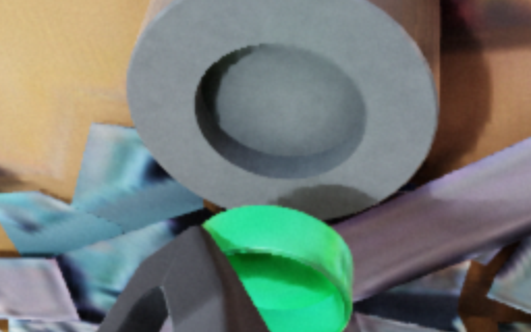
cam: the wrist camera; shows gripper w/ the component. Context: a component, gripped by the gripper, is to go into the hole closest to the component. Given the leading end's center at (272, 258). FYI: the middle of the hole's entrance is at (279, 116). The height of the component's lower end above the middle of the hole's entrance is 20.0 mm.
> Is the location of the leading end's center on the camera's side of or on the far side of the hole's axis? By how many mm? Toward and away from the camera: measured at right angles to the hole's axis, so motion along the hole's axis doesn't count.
Far side, 15.5 mm
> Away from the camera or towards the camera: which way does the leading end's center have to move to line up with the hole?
Towards
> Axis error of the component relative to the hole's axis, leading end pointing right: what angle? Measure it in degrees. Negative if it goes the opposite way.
0
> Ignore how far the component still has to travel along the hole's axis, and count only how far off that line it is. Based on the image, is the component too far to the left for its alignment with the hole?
No
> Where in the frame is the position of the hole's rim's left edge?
(194, 101)
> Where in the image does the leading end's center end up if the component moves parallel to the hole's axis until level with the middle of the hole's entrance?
(284, 180)
